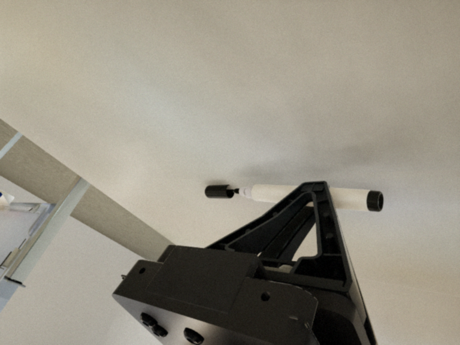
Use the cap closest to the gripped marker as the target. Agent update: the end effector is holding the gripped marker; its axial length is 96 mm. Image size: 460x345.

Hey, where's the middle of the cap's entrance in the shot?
[230, 191]

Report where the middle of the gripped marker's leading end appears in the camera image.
[233, 190]

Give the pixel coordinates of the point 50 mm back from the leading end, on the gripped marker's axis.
[295, 195]

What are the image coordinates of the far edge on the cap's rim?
[234, 191]

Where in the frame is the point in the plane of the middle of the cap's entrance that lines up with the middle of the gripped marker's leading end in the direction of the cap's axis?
[223, 190]

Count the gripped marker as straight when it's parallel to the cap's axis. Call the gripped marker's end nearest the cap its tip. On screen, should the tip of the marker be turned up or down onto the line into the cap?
down

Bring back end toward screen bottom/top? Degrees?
Toward screen top, 4°

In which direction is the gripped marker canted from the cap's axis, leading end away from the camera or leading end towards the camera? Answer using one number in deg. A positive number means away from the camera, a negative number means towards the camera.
4

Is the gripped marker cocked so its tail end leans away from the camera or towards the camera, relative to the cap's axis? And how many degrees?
towards, 4°

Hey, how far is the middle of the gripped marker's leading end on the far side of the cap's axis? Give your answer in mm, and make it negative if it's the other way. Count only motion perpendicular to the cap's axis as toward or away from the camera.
-8.3

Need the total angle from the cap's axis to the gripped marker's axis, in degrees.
5°
